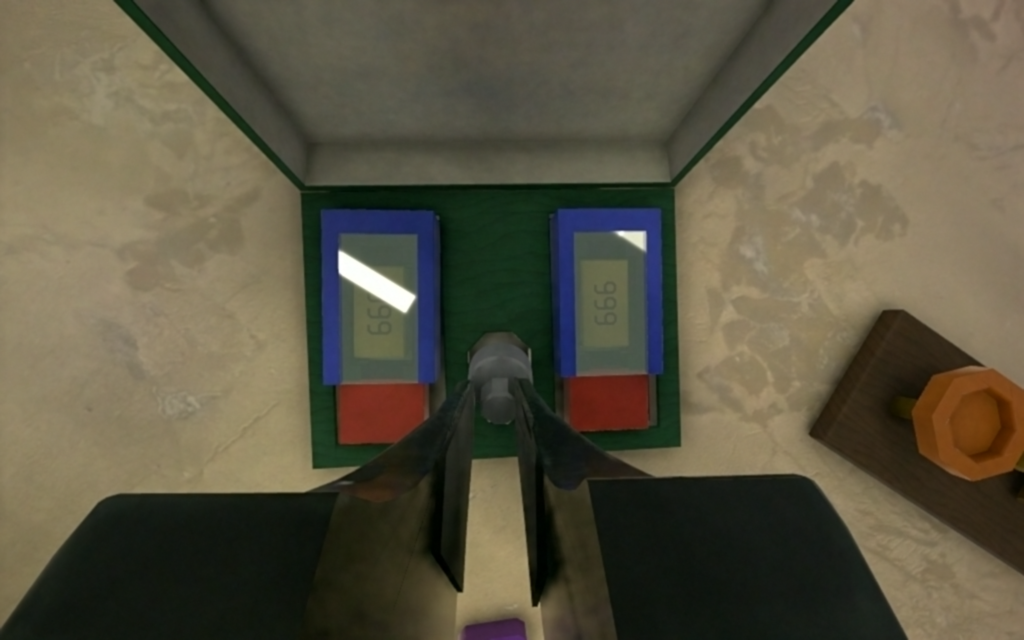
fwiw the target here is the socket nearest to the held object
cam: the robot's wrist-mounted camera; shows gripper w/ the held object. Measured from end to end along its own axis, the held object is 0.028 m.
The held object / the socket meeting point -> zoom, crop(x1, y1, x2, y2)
crop(420, 300, 560, 440)
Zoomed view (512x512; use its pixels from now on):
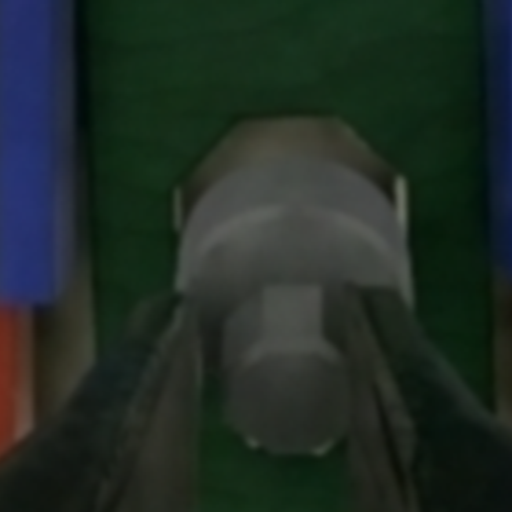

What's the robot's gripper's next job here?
Swing the held object's back end 2.6° to the right and 23.7° toward the top of the picture, pivoting on its leading end. Then push it straight in.
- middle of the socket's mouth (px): (291, 233)
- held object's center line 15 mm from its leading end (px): (293, 326)
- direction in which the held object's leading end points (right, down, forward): [-0.02, -0.42, 0.91]

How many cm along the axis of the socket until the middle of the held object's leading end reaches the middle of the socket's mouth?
Unclear when looking along the axis: probably 0.9 to 2.7 cm. A look from the side would help.
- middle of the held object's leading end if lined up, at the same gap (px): (296, 249)
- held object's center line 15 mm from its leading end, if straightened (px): (300, 271)
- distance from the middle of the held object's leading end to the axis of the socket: 0.0 cm
